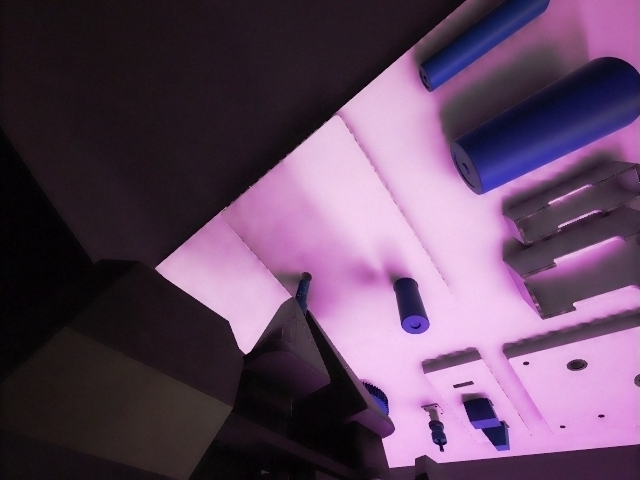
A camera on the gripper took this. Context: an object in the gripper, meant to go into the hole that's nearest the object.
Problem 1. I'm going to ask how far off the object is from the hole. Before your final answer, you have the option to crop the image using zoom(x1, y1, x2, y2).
zoom(250, 250, 350, 350)
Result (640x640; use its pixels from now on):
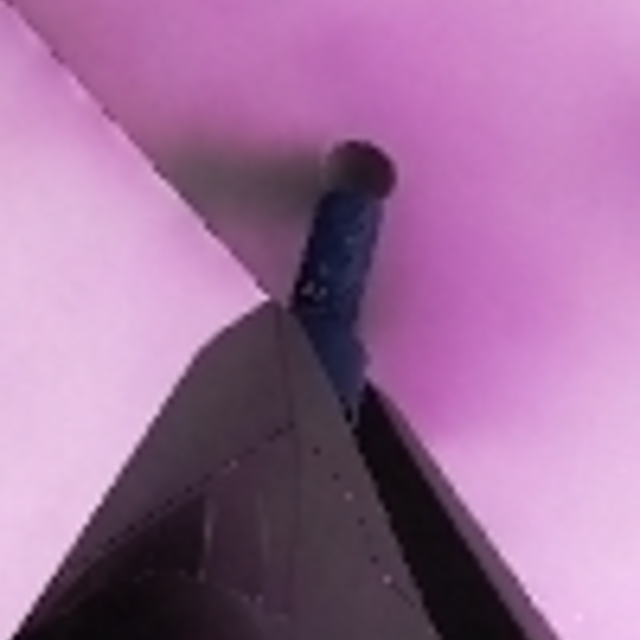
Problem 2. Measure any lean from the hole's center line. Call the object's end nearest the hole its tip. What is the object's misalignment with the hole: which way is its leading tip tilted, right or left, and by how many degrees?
Left, 5 degrees
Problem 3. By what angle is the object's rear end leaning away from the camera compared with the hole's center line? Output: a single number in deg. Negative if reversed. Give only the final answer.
12
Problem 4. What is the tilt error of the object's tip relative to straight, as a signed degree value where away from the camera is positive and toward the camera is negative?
-12°
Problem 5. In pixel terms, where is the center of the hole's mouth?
(358, 173)
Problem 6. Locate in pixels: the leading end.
(350, 208)
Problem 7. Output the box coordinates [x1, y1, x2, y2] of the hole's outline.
[323, 142, 394, 203]
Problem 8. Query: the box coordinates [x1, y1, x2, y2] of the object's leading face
[317, 186, 383, 230]
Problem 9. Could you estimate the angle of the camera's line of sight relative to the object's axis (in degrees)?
51°
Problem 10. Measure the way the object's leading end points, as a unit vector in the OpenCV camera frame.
[0.15, -0.62, 0.77]
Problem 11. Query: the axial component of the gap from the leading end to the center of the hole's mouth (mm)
3 mm
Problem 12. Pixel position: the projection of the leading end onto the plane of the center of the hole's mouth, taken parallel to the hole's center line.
(355, 196)
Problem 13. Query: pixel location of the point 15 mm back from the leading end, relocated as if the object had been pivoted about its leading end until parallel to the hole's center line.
(318, 289)
